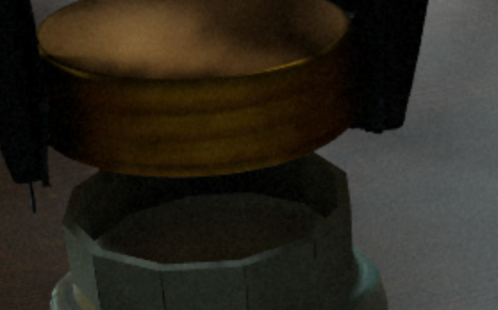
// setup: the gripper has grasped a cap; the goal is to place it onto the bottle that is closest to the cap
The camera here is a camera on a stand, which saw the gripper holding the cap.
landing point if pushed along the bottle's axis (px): (205, 156)
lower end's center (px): (200, 108)
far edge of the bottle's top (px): (203, 138)

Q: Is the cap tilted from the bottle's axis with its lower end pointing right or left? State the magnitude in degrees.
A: left, 1°

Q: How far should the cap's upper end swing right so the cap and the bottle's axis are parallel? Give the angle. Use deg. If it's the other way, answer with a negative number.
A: -1
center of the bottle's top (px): (209, 197)
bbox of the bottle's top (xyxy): [64, 137, 350, 270]
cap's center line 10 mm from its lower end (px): (194, 34)
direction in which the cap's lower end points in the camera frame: [0.00, 0.89, 0.46]
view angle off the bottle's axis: 63°
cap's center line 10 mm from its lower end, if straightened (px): (192, 35)

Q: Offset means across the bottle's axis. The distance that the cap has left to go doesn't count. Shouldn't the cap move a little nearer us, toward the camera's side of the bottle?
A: Yes
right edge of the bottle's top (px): (350, 183)
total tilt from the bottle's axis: 1°
